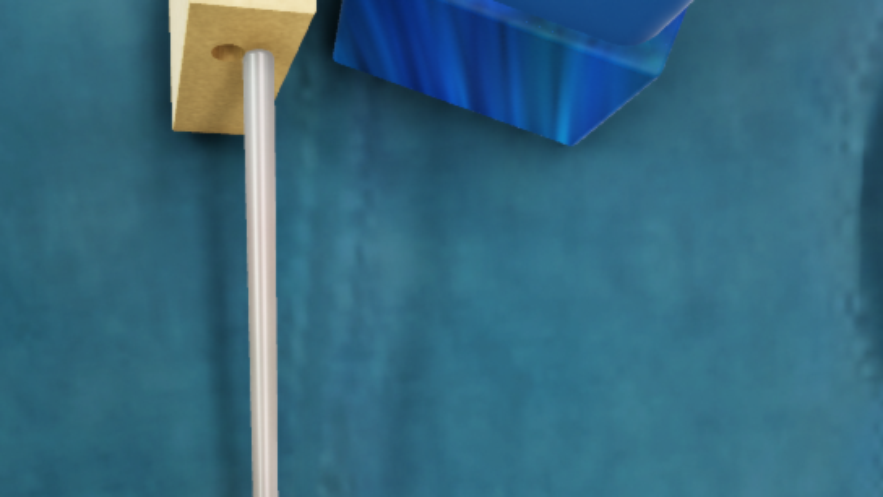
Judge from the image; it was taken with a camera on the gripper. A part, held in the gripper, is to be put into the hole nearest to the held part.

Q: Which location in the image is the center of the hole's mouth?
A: (228, 53)
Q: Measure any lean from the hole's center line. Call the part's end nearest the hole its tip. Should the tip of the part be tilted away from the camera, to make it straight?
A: Yes
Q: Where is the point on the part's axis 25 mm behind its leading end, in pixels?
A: (260, 195)
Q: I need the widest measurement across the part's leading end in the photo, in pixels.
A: 31
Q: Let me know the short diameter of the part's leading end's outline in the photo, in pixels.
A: 11
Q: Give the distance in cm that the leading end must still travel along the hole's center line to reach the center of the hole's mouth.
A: 0.20 cm
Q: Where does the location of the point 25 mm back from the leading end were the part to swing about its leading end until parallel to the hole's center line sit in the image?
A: (259, 191)
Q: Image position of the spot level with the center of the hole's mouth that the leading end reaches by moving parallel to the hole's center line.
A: (258, 41)
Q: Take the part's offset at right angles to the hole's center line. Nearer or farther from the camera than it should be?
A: nearer
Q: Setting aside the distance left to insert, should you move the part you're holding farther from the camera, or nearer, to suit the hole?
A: Farther
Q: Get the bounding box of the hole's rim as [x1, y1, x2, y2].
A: [210, 44, 245, 61]
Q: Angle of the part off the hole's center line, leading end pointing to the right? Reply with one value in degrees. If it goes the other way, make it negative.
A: -1
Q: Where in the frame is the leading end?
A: (258, 53)
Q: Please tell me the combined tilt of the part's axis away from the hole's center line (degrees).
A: 8
